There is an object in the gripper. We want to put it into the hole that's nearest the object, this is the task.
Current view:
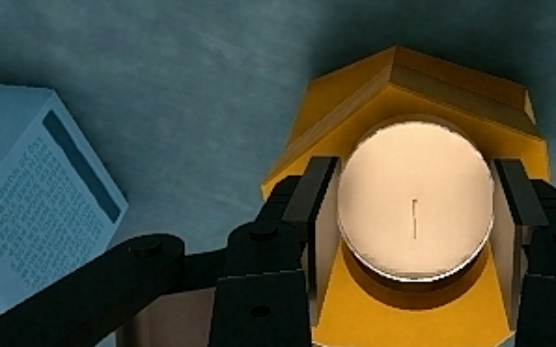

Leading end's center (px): (415, 186)
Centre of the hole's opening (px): (415, 241)
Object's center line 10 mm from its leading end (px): (415, 196)
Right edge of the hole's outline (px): (490, 241)
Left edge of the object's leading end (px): (342, 185)
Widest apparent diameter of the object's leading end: 146 px
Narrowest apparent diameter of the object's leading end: 144 px
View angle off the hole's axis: 26°
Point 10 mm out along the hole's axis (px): (415, 259)
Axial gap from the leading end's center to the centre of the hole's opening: 4.6 mm
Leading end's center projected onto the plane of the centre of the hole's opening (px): (415, 179)
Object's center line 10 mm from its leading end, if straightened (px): (415, 201)
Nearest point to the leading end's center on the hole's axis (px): (415, 249)

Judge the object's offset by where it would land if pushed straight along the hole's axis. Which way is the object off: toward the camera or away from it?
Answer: Toward the camera, 17.3 mm.

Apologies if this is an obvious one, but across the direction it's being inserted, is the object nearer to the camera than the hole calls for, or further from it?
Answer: nearer

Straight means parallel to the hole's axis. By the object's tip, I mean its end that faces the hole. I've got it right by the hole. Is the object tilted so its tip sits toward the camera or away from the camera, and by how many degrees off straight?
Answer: Tip away from the camera, 7°
